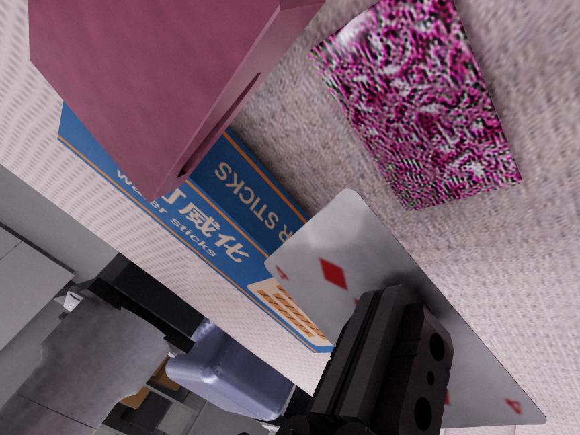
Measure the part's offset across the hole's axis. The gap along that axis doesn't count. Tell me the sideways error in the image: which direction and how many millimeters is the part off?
Right, 4.2 mm

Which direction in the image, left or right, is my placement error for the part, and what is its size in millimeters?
Right, 4.2 mm

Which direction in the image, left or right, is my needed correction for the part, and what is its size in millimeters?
Left, 4.2 mm

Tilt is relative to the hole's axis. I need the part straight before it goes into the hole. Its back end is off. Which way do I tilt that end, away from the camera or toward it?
Away from the camera.

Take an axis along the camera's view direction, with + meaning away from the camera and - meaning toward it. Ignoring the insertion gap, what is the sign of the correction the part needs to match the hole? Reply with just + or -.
+

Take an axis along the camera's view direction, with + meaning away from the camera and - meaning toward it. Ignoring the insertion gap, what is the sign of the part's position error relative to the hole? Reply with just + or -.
-

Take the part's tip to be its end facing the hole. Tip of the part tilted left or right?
Left
